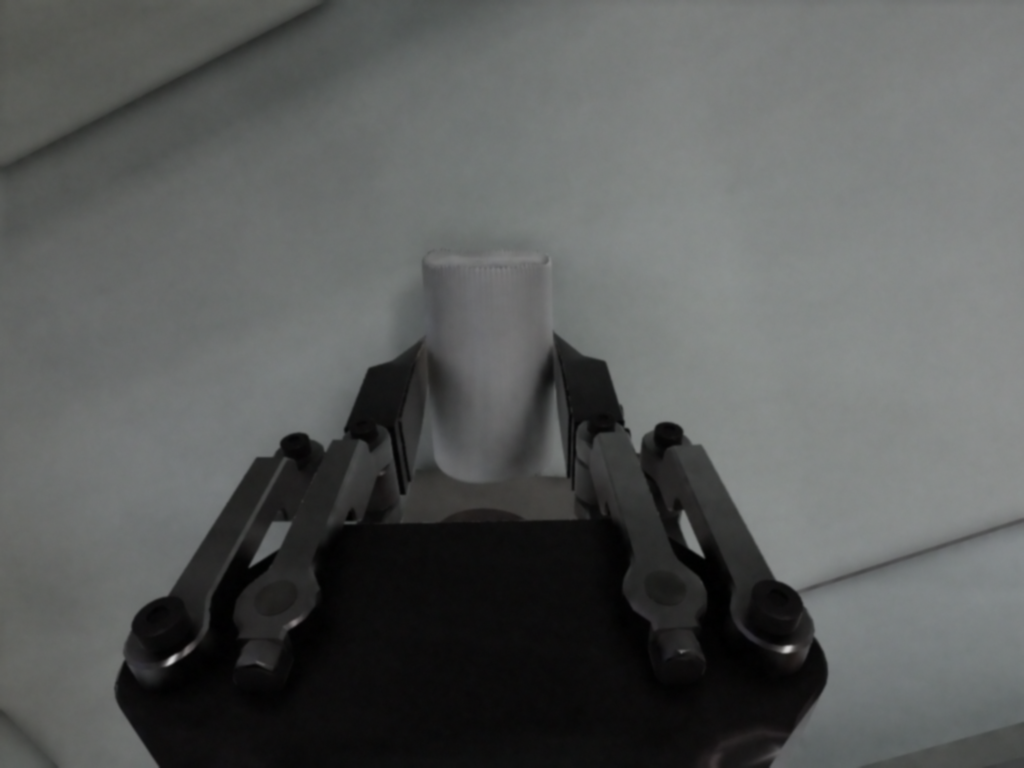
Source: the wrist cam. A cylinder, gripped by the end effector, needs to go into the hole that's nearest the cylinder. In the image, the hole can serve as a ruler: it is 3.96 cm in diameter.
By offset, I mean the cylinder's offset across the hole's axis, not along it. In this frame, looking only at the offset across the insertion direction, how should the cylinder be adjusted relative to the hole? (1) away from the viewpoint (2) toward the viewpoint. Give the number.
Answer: 2
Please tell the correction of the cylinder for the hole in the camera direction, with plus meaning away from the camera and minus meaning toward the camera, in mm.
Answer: -2.0 mm
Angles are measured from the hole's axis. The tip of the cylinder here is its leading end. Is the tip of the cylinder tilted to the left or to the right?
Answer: The tip is tilted to the right.
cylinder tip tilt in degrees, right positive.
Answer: 6
